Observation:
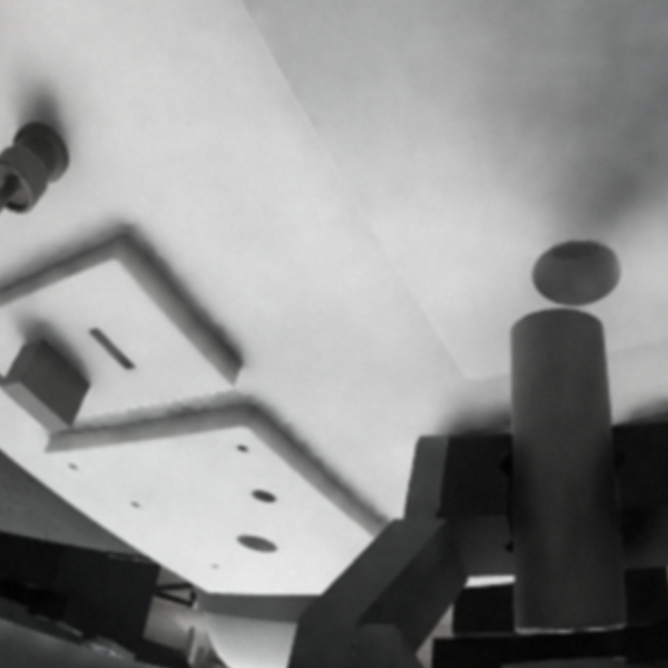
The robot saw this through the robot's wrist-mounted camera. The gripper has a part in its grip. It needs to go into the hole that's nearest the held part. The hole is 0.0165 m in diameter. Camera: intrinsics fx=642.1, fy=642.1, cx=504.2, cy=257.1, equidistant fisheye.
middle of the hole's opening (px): [577, 274]
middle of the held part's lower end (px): [556, 329]
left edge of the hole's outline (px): [532, 278]
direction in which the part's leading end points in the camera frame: [-0.01, -0.83, 0.56]

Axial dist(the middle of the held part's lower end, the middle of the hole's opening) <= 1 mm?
no
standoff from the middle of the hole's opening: 1.54 cm
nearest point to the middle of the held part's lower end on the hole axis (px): [584, 336]
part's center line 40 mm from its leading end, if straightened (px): [570, 552]
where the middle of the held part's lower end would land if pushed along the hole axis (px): [552, 268]

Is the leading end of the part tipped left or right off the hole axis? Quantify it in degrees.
right, 1 deg

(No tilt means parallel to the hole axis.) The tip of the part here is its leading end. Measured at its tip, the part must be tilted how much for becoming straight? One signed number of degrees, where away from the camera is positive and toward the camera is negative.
+14°

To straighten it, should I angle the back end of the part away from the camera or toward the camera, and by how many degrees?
Toward the camera, 14 degrees

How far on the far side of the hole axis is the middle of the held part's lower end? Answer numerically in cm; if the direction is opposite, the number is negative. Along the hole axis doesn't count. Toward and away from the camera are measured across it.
-0.23

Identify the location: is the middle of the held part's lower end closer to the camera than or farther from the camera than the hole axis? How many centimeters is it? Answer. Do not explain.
closer, 0.23 cm

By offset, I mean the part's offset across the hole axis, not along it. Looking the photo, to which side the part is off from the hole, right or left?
Left

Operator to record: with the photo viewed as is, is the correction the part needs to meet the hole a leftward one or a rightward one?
Rightward
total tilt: 14 deg
